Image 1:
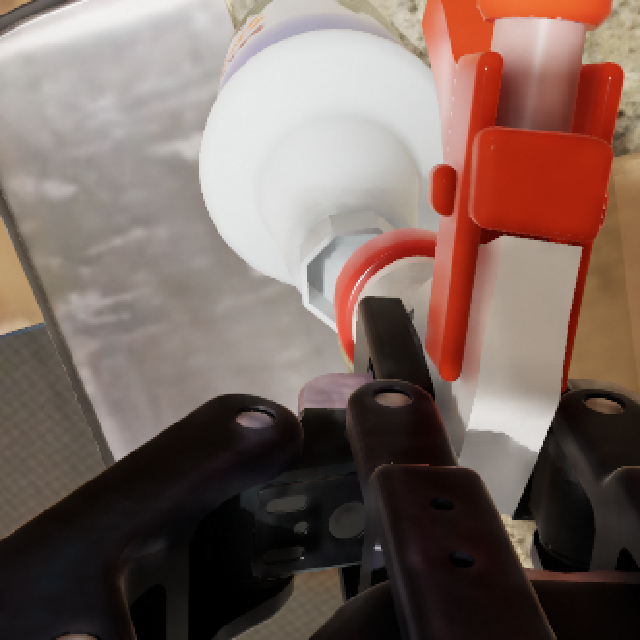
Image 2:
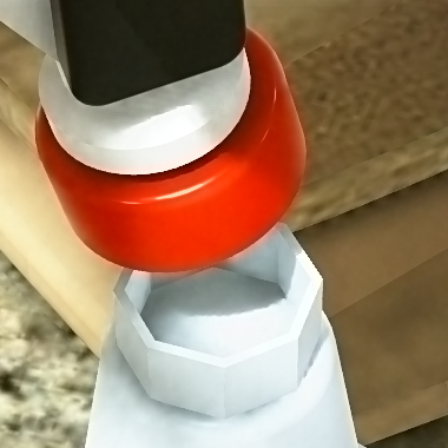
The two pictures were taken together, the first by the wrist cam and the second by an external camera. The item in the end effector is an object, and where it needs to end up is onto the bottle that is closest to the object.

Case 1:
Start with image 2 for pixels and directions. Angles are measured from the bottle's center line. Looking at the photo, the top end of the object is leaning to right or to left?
left
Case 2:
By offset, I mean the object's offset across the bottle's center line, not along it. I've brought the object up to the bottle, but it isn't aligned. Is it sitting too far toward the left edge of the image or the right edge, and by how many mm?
The left edge, 4.3 mm
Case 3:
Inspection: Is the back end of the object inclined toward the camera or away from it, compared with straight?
The back end is inclined 4° toward the camera.
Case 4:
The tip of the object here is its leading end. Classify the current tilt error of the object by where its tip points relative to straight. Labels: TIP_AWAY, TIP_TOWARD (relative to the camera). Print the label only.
TIP_AWAY
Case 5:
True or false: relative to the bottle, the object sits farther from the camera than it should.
True
